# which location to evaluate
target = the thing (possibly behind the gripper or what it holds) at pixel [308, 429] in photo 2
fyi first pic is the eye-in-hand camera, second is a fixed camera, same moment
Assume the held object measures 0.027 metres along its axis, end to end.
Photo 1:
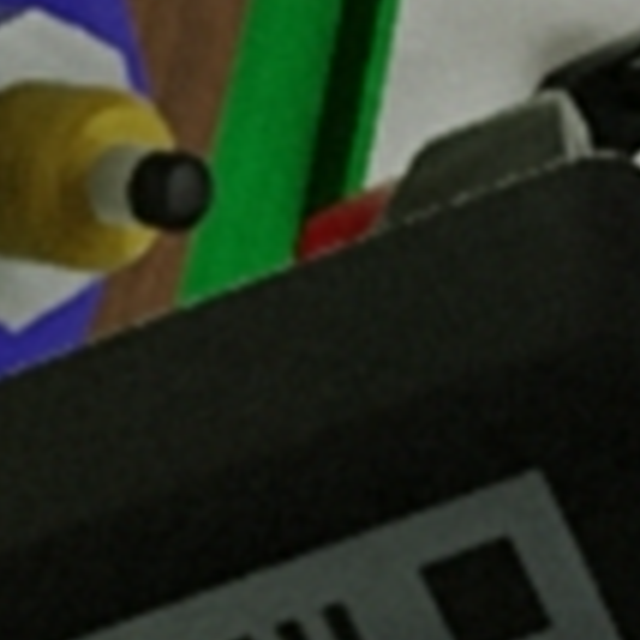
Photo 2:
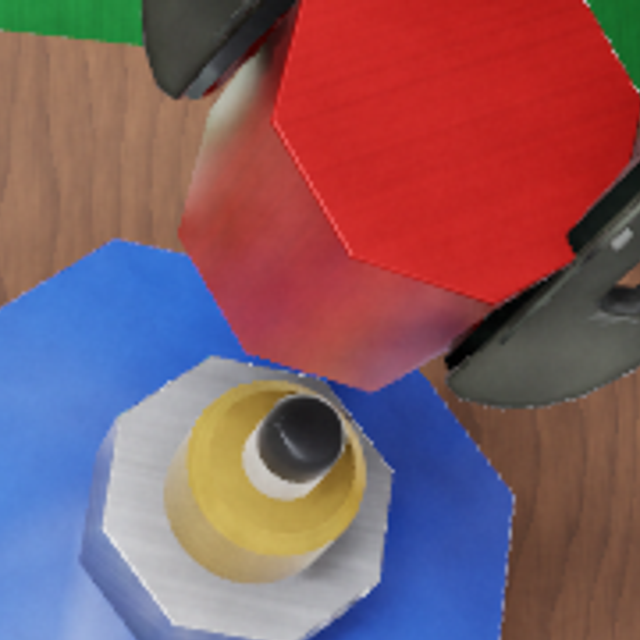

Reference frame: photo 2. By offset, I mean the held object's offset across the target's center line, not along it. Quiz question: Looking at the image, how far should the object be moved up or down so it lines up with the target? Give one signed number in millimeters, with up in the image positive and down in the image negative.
-9 mm
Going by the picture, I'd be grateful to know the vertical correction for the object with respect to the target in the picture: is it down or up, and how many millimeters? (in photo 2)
Down, 9 mm
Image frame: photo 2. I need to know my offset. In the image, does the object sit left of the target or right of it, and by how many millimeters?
Left of it, 3 mm
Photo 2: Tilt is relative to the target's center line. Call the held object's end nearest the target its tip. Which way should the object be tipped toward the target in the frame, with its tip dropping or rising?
dropping
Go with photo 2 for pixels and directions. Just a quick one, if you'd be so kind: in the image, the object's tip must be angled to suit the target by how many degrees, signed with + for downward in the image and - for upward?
+6°
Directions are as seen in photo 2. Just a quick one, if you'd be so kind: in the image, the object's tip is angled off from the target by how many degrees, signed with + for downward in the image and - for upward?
-6°
